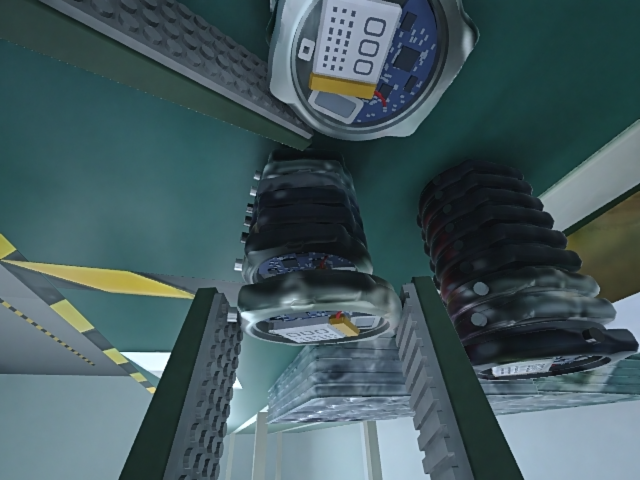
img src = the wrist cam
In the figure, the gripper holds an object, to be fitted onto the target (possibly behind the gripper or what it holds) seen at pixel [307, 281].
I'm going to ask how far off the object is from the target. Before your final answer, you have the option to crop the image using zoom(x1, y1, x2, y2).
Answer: zoom(180, 140, 510, 470)
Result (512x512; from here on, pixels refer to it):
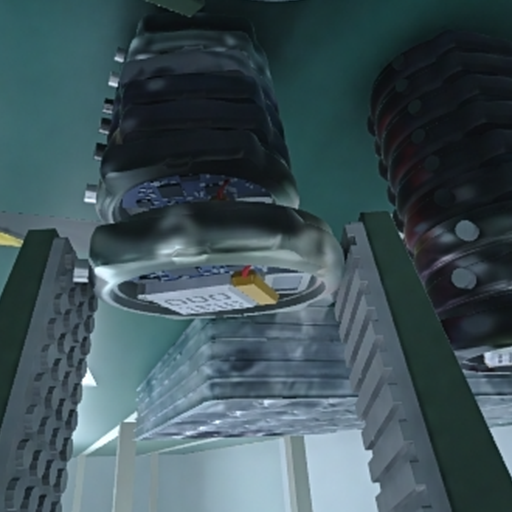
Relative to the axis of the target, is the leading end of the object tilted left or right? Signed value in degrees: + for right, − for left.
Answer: 0
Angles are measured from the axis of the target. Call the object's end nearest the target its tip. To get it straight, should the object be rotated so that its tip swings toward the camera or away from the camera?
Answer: Away from the camera
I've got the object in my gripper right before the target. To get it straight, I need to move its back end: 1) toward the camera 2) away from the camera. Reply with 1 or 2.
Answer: 1
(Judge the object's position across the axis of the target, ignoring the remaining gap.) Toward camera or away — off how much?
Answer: 13 mm toward the camera.
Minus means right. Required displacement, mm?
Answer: 4 mm
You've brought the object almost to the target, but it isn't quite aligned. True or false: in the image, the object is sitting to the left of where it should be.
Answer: False
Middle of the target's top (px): (197,219)
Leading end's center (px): (216,244)
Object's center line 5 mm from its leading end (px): (217,270)
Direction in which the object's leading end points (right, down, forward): [-0.04, -0.87, 0.50]
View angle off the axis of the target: 64°
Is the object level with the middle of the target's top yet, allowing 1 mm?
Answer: No
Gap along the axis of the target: 11 mm
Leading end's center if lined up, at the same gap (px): (197,268)
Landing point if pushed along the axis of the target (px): (214,191)
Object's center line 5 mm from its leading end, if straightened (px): (216,269)
